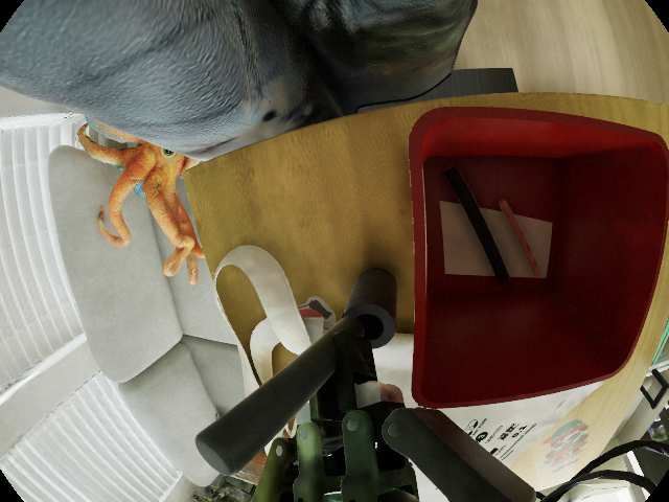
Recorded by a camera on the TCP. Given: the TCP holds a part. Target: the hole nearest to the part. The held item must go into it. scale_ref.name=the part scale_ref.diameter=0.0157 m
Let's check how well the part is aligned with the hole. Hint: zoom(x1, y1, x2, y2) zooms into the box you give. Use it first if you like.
zoom(290, 280, 430, 420)
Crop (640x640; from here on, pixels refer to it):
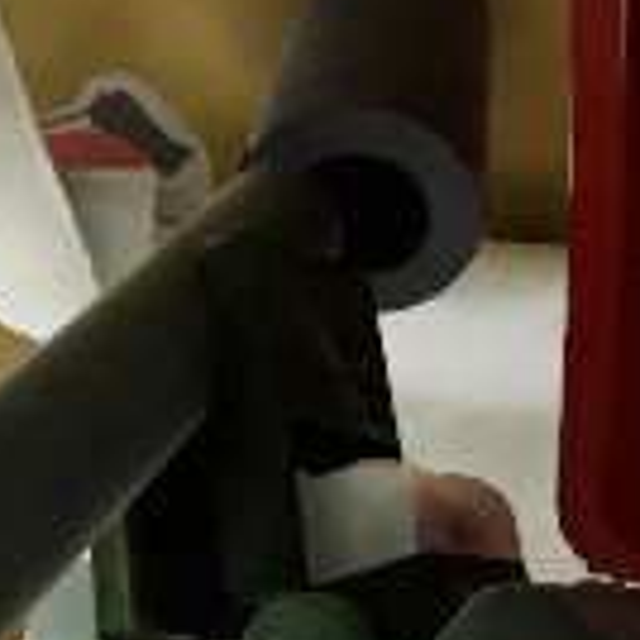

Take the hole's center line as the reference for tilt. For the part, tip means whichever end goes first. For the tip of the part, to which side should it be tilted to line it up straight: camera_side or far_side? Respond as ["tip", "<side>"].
["tip", "camera_side"]

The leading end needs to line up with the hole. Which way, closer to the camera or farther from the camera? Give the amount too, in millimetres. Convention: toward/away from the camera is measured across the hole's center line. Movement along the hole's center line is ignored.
Farther, 0.5 mm

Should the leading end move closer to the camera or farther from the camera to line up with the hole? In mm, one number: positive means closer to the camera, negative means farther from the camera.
-0.5

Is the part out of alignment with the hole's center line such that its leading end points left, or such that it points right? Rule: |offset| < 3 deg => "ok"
Right

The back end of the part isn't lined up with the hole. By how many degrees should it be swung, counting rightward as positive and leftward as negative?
+13°
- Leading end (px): (287, 218)
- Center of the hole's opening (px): (357, 216)
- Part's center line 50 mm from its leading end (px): (85, 421)
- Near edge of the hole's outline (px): (373, 155)
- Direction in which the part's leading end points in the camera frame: [0.42, -0.13, 0.90]
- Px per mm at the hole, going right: 7.9
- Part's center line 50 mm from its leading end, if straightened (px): (194, 512)
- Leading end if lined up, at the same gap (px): (352, 238)
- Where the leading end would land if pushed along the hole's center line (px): (293, 197)
